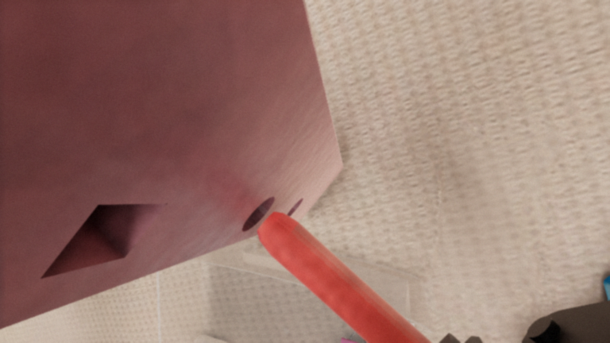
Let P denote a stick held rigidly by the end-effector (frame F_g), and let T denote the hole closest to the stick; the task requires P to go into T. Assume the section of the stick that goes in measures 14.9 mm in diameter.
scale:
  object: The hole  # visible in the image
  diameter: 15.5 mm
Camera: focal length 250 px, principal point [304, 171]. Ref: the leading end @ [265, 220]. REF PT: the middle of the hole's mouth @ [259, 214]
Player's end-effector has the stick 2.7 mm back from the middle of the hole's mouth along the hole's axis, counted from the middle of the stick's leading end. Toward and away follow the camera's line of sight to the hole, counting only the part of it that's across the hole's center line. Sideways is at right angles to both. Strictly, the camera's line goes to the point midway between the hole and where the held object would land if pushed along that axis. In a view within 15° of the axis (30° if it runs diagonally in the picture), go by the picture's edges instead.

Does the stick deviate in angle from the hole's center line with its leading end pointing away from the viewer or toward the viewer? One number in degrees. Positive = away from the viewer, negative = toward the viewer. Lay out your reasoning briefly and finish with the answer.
Leading end at [265, 220]
50 mm back along its center line: [373, 321]
If it were straight, that would be at [380, 325]
The difference has a component of 6.8 px away from the viewer
At about 1.14 px/mm, that's 6.8 / 1.14 = 6.0 mm
Its tail end leans asin(6.0 / 50) = 7° that way, so its leading end points toward the viewer
=> -7

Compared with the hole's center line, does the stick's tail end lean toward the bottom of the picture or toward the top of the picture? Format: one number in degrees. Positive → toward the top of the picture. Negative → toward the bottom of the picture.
-1
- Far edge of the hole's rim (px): [262, 217]
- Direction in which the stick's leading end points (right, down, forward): [-0.74, -0.66, 0.10]
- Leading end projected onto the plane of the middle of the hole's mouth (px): [260, 216]
